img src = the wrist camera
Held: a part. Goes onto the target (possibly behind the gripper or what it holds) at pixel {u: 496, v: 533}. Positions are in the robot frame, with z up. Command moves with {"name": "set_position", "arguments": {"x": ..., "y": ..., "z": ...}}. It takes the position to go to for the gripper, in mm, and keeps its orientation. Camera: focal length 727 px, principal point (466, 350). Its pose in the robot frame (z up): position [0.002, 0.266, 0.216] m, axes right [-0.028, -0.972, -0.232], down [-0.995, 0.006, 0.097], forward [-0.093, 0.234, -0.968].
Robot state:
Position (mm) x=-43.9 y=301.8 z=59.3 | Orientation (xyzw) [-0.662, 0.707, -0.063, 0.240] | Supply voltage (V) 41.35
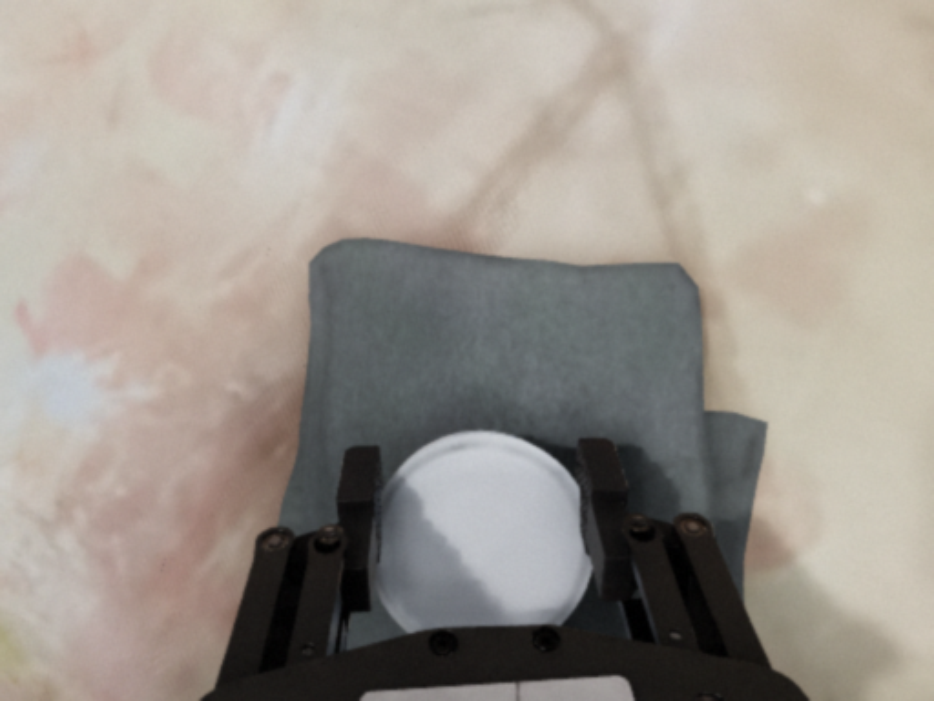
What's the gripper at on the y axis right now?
301.8
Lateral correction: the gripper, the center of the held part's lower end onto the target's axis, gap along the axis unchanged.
{"name": "set_position", "arguments": {"x": -49.3, "y": 300.9, "z": 59.3}}
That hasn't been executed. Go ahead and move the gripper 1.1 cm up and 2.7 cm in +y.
{"name": "set_position", "arguments": {"x": -43.9, "y": 328.8, "z": 70.3}}
